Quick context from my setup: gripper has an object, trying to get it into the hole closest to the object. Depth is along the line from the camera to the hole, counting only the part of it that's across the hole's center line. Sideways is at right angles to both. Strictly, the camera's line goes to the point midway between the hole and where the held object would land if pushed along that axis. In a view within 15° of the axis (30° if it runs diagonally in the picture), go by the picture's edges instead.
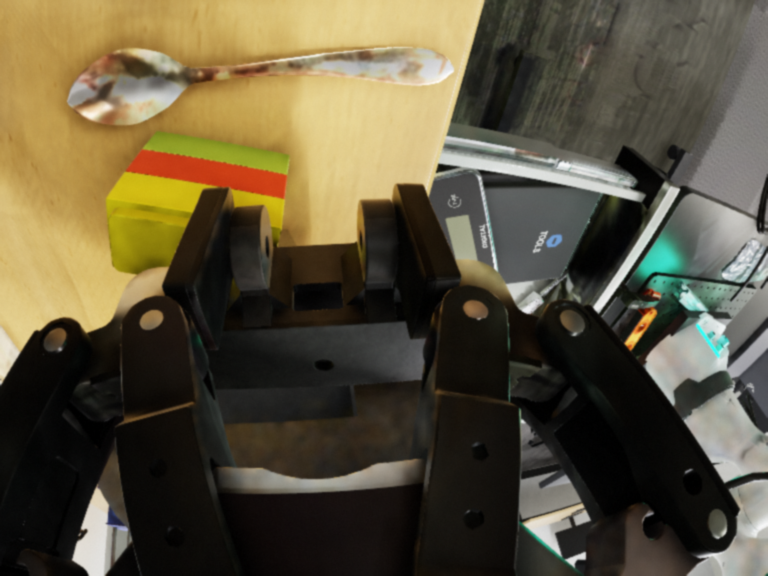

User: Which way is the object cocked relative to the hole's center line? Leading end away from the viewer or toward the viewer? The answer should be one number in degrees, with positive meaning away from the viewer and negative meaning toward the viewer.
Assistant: 0
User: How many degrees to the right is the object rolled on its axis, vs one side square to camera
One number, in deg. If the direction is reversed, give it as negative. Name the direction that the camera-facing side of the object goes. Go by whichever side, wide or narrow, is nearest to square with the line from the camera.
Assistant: -2
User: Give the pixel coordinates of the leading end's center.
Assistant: (323, 346)
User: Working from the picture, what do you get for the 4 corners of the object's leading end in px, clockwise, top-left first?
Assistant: (222, 315), (420, 302), (441, 377), (210, 394)
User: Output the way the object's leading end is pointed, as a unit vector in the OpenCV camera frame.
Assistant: [-0.06, 0.71, 0.70]
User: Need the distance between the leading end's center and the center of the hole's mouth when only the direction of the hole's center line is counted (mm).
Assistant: 11.1
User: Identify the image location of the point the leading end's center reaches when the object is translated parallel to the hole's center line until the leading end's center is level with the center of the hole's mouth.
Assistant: (325, 363)
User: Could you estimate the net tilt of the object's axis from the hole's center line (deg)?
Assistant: 1
